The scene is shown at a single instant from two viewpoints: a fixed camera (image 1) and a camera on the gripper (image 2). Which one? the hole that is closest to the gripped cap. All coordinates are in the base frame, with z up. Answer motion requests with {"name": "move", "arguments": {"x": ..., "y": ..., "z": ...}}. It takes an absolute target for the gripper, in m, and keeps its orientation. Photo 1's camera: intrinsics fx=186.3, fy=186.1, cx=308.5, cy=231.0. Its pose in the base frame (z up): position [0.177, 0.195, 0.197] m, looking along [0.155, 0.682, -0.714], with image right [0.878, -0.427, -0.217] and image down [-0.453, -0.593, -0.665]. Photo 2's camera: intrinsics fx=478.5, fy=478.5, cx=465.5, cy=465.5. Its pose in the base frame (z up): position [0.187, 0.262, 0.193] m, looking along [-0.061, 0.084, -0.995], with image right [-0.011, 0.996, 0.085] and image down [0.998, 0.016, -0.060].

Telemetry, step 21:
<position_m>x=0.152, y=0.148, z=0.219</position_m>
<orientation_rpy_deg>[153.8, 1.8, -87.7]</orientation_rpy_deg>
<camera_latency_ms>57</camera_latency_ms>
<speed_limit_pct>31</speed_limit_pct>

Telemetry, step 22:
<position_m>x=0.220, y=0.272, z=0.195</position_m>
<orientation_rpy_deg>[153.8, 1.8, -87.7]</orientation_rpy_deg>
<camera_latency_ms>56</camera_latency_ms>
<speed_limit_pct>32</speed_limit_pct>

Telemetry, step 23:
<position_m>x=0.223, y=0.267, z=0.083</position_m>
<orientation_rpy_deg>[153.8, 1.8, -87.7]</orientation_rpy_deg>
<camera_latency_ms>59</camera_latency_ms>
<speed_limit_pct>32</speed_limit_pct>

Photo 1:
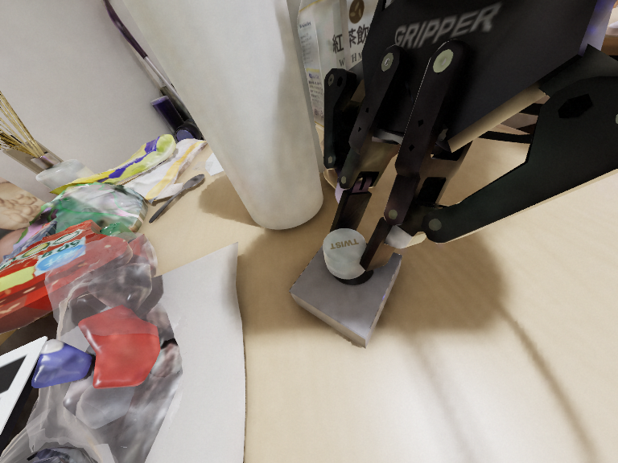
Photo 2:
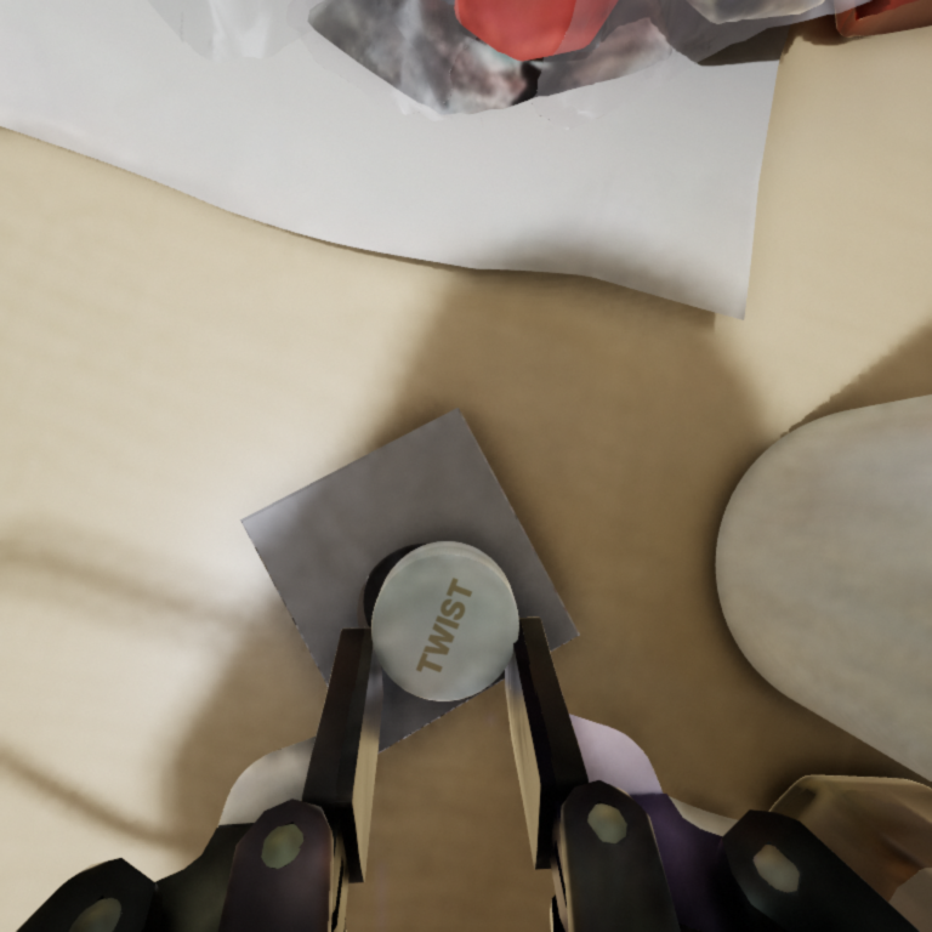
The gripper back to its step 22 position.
{"name": "move", "arguments": {"x": 0.220, "y": 0.272, "z": 0.195}}
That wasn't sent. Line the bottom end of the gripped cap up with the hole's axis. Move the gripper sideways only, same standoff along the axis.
{"name": "move", "arguments": {"x": 0.224, "y": 0.262, "z": 0.083}}
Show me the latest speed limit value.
32%
